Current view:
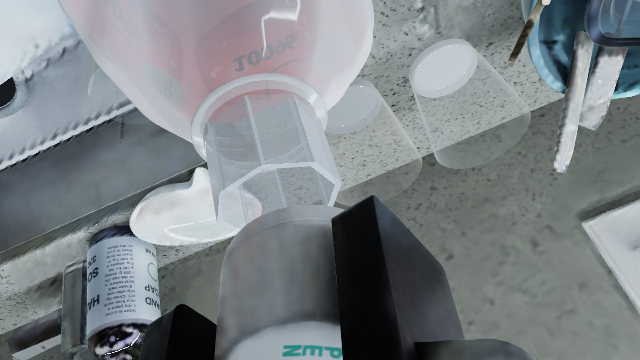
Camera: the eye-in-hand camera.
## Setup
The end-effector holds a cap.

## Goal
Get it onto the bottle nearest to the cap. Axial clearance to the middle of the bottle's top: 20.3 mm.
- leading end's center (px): [311, 273]
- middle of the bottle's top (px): [279, 202]
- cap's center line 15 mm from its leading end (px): [311, 339]
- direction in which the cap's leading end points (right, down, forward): [-0.01, -0.57, 0.82]
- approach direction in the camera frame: [-0.25, -0.77, 0.58]
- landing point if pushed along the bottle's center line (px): [288, 188]
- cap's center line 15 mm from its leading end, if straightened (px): [332, 351]

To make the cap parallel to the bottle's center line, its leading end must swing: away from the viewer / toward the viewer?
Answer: toward

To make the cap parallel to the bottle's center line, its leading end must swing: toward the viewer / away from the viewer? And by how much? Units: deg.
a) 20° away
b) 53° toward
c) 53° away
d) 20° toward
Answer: d

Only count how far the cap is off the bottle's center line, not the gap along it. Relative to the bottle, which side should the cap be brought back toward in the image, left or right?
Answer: Left

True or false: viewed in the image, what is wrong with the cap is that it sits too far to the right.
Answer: True

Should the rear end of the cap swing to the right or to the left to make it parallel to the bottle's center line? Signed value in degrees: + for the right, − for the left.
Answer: 11

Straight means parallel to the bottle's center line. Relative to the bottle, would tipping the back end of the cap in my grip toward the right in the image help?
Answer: Yes

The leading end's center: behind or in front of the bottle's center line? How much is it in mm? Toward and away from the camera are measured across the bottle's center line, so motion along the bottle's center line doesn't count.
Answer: in front, 4.4 mm
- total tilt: 22°
